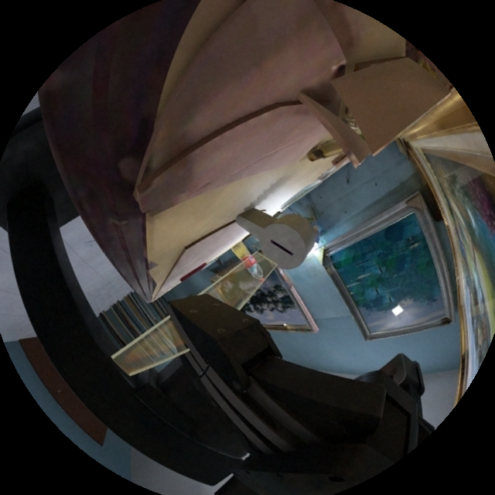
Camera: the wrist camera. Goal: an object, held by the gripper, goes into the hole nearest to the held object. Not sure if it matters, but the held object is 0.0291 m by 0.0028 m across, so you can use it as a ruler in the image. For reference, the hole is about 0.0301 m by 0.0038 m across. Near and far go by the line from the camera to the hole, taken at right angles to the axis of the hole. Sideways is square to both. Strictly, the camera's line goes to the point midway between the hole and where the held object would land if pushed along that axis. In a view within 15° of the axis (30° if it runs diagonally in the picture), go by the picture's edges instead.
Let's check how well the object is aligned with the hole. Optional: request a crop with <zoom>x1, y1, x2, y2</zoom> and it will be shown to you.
<zoom>190, 220, 330, 360</zoom>
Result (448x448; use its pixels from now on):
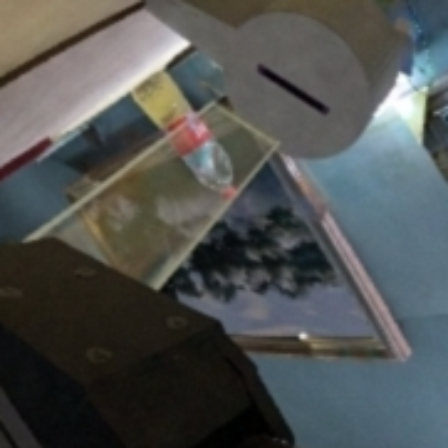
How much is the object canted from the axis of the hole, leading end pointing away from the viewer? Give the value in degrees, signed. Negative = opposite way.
20.2
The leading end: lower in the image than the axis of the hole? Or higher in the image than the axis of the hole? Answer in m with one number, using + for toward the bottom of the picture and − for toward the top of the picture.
-0.0028
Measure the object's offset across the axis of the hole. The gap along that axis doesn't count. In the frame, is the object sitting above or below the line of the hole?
Above
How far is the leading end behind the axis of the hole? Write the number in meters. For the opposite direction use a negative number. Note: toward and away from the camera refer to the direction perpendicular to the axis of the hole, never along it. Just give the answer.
0.0004
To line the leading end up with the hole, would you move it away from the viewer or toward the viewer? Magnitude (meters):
toward, 0.0004 m
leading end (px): [247, 122]
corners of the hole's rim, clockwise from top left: [264, 66], [324, 105], [321, 112], [261, 73]
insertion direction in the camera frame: [0.57, -0.42, 0.71]
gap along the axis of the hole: 0.0337 m
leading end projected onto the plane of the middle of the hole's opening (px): [287, 85]
